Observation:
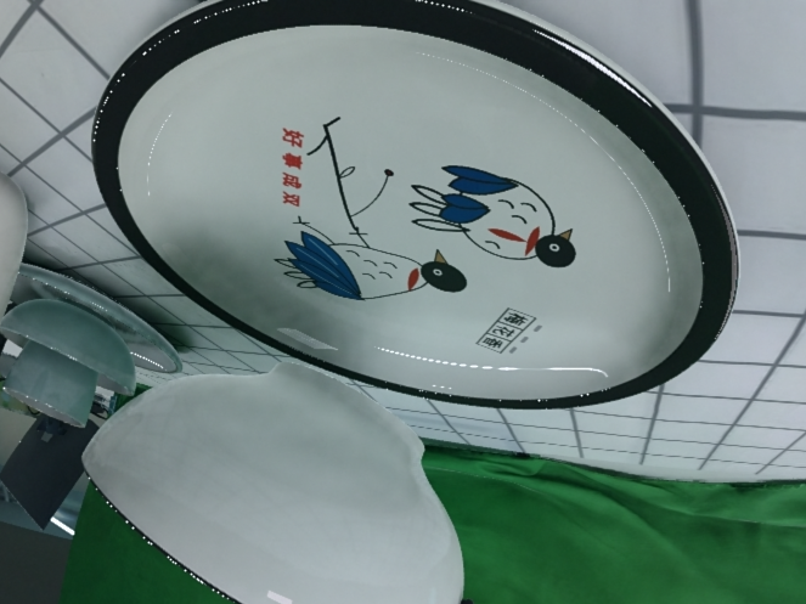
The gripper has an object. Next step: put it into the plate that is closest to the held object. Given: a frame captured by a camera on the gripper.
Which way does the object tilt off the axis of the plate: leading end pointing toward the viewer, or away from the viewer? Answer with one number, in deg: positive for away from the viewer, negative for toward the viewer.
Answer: 1
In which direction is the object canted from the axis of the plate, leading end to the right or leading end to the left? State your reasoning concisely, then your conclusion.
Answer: Leading end at (349,409)
50 mm back along its center line: (261,555)
If it were straight, that would be at (299,572)
The difference has a component of 40.3 px to the left
At about 3.55 px/mm, that's 40.3 / 3.55 = 11.4 mm
Its back end leans asin(11.4 / 50) = 13° that way, so its leading end points to the right
So: right
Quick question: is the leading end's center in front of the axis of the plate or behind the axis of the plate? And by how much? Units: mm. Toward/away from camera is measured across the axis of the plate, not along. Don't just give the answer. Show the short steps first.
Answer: Leading end at (349,409), plate at (386,299)
Gap along the axis ≈ 32.0 mm
Pushed straight in, it lands at (378,315)
Its miss has a component of 17.9 px away from the viewer
Scale that way ≈ 1.38 px/mm
Offset = 17.9 / 1.38 = 13.0 mm
So: behind, 13.0 mm
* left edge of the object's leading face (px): (276,367)
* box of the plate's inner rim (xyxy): [112, 15, 713, 406]
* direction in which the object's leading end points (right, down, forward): [0.48, -0.80, 0.35]
